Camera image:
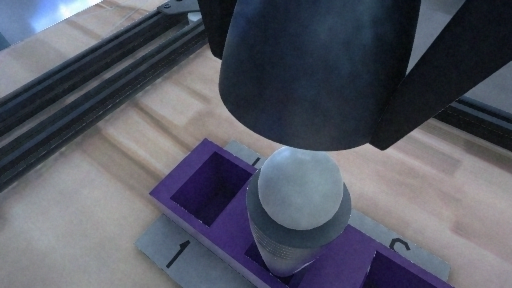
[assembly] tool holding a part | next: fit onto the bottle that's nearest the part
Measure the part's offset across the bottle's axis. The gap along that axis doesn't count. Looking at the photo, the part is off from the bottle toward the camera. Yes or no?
No
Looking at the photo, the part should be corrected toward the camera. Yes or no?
Yes
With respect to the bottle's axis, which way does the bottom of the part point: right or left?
Left
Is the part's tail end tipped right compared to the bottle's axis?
Yes
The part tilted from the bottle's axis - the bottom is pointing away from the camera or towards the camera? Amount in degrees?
Towards, 9 deg
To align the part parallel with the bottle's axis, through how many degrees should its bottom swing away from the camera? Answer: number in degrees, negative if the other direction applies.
9
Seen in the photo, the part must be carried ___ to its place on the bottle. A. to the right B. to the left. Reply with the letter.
A
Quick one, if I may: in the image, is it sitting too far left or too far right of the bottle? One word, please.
left
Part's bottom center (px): (303, 89)
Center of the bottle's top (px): (304, 163)
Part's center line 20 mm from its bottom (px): (324, 13)
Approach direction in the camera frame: [0.03, 0.59, 0.81]
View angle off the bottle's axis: 33 deg
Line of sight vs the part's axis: 57 deg
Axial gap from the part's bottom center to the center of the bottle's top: 33.1 mm
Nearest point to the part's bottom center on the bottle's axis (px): (318, 95)
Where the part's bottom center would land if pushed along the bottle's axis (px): (293, 158)
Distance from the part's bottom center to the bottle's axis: 4.2 mm
